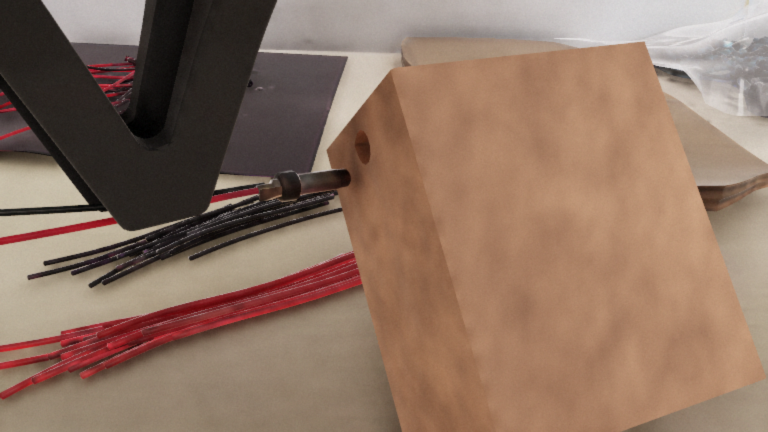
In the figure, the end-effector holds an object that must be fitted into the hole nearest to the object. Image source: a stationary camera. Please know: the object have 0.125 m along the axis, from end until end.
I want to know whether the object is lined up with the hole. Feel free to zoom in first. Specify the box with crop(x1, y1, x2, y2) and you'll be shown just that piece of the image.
crop(200, 80, 380, 260)
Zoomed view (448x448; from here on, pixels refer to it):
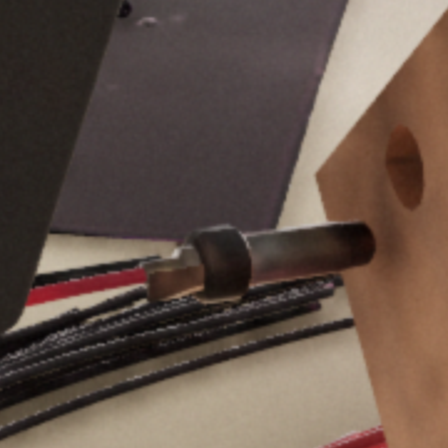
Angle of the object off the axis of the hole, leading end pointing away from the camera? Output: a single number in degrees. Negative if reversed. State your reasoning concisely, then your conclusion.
Leading end at x=368, y=242
20 mm back along its center line: x=128, y=278
If it were straight, that would be at x=121, y=283
The difference has a component of 6.6 px toward the camera
At about 3.41 px/mm, that's 6.6 / 3.41 = 1.9 mm
Its back end leans asin(1.9 / 20) = 5° that way, so its leading end points away from the camera
Answer: 5
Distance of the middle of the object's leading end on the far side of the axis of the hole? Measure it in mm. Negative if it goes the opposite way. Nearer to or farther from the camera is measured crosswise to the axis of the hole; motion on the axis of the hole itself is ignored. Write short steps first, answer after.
Leading end at x=368, y=242, hole at x=403, y=166
Gap along the axis ≈ 1.5 mm
Pushed straight in, it lands at x=386, y=239
Its miss has a component of 28.9 px away from the camera
Scale that way ≈ 4.96 px/mm
Offset = 28.9 / 4.96 = 5.8 mm
Answer: 5.8
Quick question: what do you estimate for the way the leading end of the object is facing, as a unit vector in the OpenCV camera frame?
[0.86, -0.16, 0.49]
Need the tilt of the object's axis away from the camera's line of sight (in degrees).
63
